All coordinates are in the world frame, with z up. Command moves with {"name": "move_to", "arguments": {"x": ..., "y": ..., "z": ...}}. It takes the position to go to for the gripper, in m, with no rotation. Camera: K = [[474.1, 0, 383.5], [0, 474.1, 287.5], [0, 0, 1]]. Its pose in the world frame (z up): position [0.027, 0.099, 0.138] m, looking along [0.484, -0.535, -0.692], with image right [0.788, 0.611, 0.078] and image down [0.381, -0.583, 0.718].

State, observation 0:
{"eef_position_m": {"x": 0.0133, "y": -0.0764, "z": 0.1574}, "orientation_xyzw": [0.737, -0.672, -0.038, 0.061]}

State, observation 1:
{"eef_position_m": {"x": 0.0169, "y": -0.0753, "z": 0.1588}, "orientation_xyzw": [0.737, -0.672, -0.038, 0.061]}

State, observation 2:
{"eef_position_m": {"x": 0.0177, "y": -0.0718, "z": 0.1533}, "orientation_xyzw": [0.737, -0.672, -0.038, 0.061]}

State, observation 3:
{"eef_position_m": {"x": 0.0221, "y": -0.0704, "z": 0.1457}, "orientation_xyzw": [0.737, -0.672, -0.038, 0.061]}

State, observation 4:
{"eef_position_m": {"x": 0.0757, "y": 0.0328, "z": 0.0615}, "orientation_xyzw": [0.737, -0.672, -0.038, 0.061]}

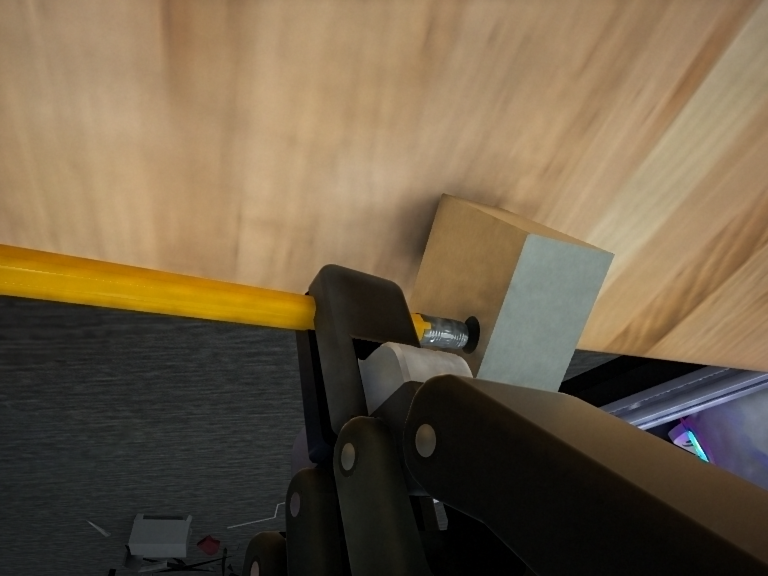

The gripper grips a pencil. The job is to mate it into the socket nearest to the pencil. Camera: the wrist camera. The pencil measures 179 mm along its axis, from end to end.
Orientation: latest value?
[0.737, -0.672, -0.038, 0.061]
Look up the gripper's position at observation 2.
{"x": 0.0177, "y": -0.0718, "z": 0.1533}
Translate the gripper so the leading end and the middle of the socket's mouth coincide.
{"name": "move_to", "arguments": {"x": 0.0790, "y": 0.0339, "z": 0.0607}}
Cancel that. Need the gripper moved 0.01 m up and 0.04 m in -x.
{"name": "move_to", "arguments": {"x": 0.0357, "y": 0.0328, "z": 0.0715}}
